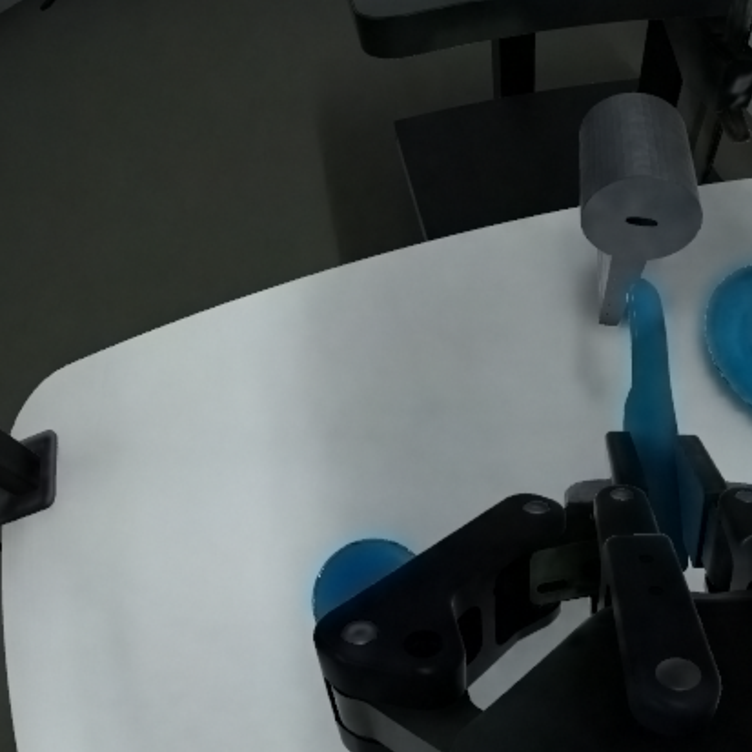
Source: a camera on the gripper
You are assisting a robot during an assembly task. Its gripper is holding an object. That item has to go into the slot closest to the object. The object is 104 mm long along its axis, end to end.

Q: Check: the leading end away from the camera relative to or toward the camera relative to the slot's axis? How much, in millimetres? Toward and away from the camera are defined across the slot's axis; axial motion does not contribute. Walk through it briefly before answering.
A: Leading end at (641, 280), slot at (641, 221)
Gap along the axis ≈ 33.7 mm
Pushed straight in, it lands at (636, 213)
Its miss has a component of 9.1 px toward the camera
Scale that way ≈ 1.8 px/mm
Offset = 9.1 / 1.8 = 5.1 mm
Answer: Toward, 5.1 mm
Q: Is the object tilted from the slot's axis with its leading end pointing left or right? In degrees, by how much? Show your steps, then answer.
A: Leading end at (641, 280)
50 mm back along its center line: (652, 398)
If it were straight, that would be at (649, 408)
The difference has a component of 4.1 px right
At about 3.28 px/mm, that's 4.1 / 3.28 = 1.2 mm
Its rear end leans asin(1.2 / 50) = 1° that way, so its leading end points left
Answer: Left, 1°
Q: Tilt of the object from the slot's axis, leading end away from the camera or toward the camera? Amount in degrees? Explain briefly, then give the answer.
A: If it were straight, the object would be seen about 51° from end-on
It's seen about 44° from end-on
Its rear end leans 51 - 44 = 7° toward the camera, so its leading end points away from the camera
Answer: Away, 7°
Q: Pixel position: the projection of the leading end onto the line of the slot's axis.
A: (647, 289)
